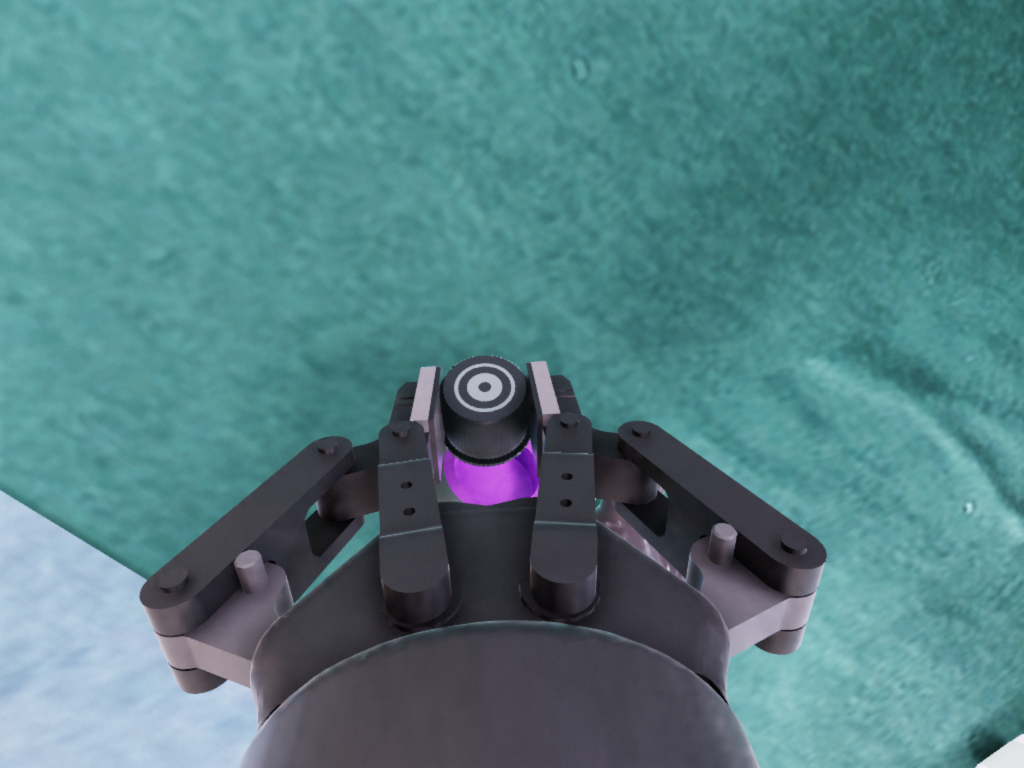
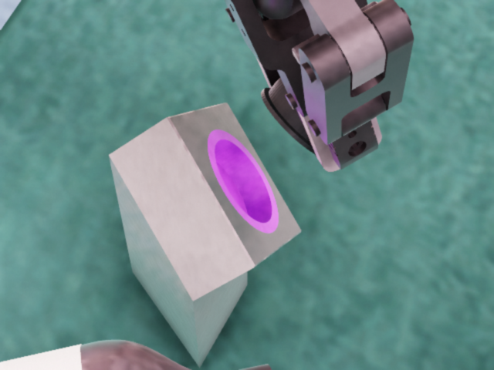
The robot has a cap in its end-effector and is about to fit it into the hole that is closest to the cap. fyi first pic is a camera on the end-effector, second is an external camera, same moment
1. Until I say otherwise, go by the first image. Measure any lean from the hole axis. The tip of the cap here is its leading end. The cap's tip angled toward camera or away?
away
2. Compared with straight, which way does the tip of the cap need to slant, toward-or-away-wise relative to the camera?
Toward the camera
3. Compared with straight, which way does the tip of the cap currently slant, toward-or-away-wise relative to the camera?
Away from the camera
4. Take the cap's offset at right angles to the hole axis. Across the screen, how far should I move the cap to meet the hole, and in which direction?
8.8 mm to the right
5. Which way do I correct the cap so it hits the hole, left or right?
right
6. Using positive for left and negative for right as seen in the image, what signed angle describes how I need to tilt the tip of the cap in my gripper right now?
11°
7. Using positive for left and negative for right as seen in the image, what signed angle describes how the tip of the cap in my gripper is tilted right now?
-11°
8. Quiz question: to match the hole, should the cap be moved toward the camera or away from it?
Away from it
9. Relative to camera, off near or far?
Near
